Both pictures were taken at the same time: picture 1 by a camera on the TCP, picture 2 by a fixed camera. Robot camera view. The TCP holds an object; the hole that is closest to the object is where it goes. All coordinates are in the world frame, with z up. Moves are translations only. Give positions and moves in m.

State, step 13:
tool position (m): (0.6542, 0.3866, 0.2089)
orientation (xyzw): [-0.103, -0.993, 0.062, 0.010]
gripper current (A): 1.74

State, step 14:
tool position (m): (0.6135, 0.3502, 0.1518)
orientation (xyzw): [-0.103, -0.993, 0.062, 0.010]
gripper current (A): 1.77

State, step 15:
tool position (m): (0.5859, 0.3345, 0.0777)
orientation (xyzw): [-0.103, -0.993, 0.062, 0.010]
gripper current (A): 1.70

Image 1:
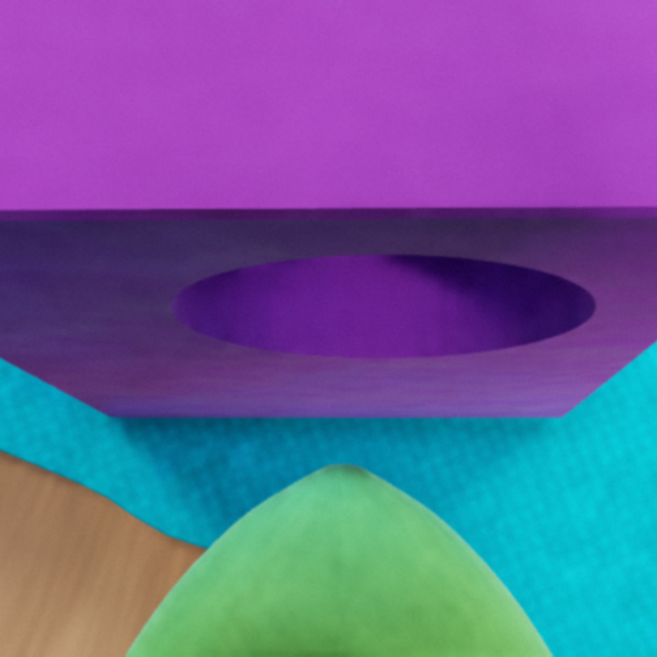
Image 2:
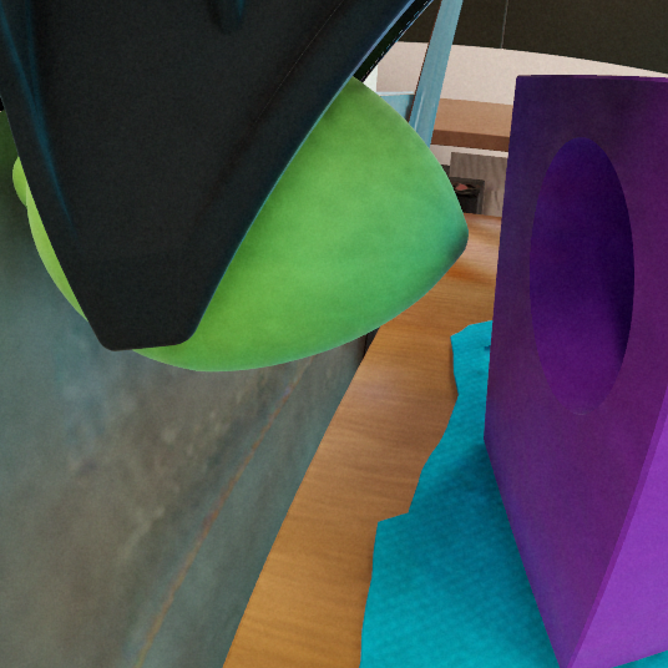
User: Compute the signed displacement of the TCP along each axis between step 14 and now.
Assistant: (-0.0276, -0.0157, -0.0741)
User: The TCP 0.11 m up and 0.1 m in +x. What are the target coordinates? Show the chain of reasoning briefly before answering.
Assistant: Now at (0.5859, 0.3345, 0.0777)
Move by (0.1000, 0.0000, 0.1100)
x: 0.5859 + 0.1000 = 0.6859
y: 0.3345 + 0.0000 = 0.3345
z: 0.0777 + 0.1100 = 0.1877
=> (0.6859, 0.3345, 0.1877)
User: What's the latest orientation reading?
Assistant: [-0.103, -0.993, 0.062, 0.010]
